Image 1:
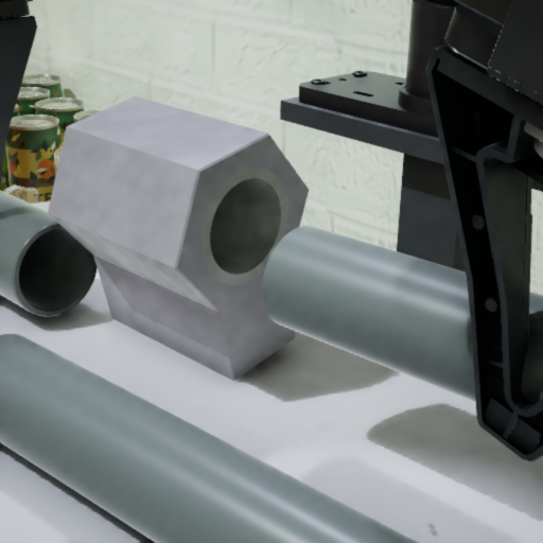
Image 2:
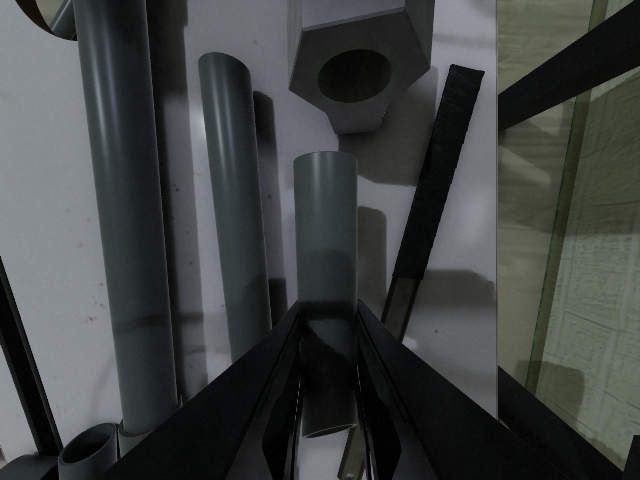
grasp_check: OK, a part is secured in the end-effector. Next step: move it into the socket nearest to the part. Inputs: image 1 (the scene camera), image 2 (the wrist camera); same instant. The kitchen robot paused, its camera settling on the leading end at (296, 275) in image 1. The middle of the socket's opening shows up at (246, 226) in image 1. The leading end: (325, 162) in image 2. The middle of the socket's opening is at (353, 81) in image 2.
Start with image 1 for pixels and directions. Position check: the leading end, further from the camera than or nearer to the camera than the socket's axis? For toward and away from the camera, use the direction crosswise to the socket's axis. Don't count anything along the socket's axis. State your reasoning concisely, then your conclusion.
Image 1: leading end at (296, 275), socket at (246, 226)
Image 2: leading end at (325, 162), socket at (353, 81)
Let g be the gap along the axis, d the offset away from image 1's camera, and s the offset downward in image 1
s ≈ 7.4 mm
In image 1 it looks 16.3 mm out along the axis: 0.75 g + 0.67 d - 0.01 s = 16.3
In image 2 it looks -10.9 mm across the axis (right is positive): 0.8 d - 0.6 s = -10.9
Solving: g = 29.0 mm, d = -8.1 mm
=> nearer

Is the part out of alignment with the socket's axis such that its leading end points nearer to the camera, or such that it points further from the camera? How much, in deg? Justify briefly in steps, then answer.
If it were straight, the part would be seen about 52° from end-on
It's seen about 52° from end-on
Its tail end leans 52 - 52 = 0°
=> 0°

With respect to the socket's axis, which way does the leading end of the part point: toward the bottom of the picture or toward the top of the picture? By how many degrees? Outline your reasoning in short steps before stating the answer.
Leading end at (296, 275)
50 mm back along its center line: (465, 334)
If it were straight, that would be at (461, 340)
The difference has a component of 7.4 px toward the top of the picture
At about 4.5 px/mm, that's 7.4 / 4.5 = 1.6 mm
Its tail end leans asin(1.6 / 50) = 2° that way, so its leading end points toward the bottom of the picture
=> 2° down
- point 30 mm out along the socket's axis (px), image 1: (327, 256)
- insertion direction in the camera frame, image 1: [-0.72, -0.29, 0.64]
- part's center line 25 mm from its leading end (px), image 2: (326, 222)
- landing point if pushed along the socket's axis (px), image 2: (325, 85)
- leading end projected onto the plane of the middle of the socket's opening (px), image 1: (218, 245)
